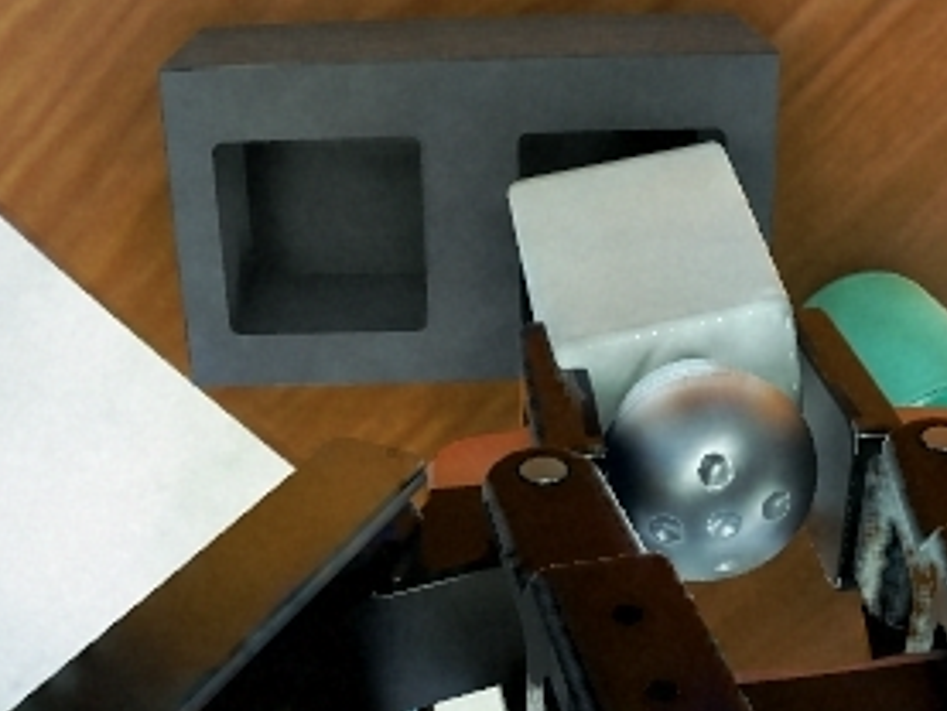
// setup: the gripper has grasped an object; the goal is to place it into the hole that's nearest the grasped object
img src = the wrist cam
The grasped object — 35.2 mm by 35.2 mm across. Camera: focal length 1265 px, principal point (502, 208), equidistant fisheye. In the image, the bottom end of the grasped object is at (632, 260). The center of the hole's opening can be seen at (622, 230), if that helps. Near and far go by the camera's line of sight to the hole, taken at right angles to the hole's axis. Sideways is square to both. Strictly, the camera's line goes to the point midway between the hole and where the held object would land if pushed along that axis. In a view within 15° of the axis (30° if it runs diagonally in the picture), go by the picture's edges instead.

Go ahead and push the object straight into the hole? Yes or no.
No. Roll the object 10° clockwise, as seen from its rear end. Then push it straight in.
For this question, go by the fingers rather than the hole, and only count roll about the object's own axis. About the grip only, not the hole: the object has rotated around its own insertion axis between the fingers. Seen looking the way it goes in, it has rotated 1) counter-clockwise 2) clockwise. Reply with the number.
1
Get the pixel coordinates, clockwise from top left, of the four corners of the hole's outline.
(517, 132), (727, 127), (719, 320), (520, 328)
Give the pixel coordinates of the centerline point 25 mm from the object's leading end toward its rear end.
(654, 322)
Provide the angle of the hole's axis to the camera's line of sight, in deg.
21
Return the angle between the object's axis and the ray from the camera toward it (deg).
23
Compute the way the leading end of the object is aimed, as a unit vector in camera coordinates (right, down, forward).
[-0.03, -0.32, 0.95]
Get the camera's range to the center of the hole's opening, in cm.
22.1 cm
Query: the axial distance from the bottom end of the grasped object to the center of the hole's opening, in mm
16
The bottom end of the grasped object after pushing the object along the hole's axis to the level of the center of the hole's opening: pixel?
(620, 229)
